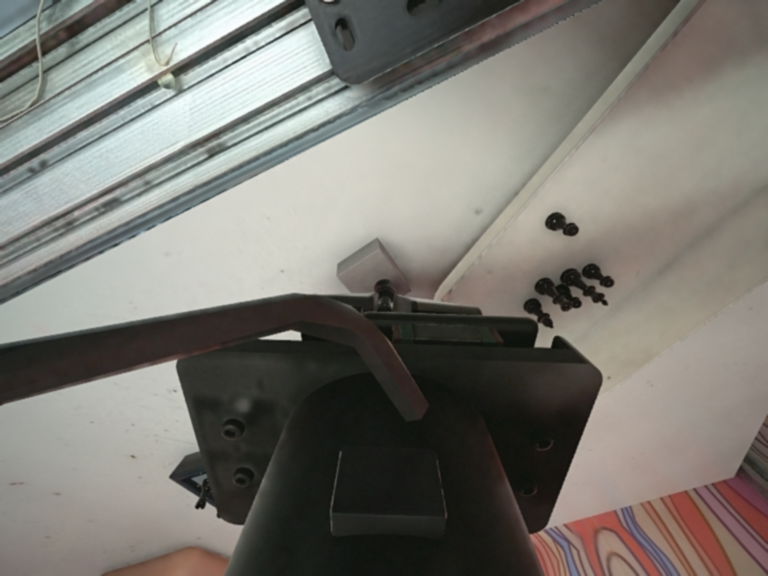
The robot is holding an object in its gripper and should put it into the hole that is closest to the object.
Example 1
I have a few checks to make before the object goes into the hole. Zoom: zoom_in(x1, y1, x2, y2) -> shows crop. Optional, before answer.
zoom_in(320, 240, 420, 340)
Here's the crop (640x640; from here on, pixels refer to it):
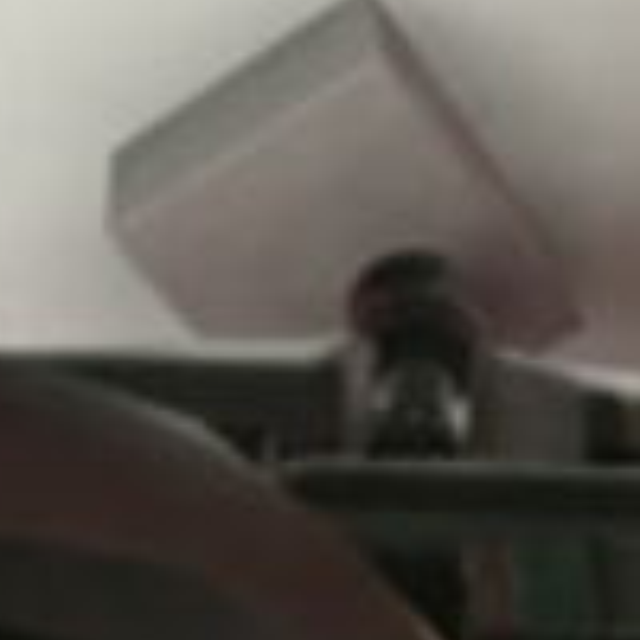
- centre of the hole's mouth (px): [410, 306]
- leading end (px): [420, 340]
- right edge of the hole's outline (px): [473, 294]
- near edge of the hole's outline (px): [400, 251]
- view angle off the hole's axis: 32 deg
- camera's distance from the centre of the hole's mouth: 19.0 cm
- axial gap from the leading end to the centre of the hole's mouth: 0.99 cm
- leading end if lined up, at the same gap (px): [420, 357]
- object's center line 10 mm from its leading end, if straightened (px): [431, 396]

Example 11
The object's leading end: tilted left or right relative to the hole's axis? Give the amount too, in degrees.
8 deg right

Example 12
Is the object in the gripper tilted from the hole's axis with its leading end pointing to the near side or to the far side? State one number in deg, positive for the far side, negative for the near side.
+2

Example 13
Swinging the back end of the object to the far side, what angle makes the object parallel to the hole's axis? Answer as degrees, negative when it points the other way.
+2

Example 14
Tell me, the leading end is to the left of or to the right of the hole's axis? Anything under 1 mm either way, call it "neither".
neither

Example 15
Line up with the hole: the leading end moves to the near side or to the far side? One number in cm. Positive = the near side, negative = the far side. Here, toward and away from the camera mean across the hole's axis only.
-0.20
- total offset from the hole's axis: 0.20 cm
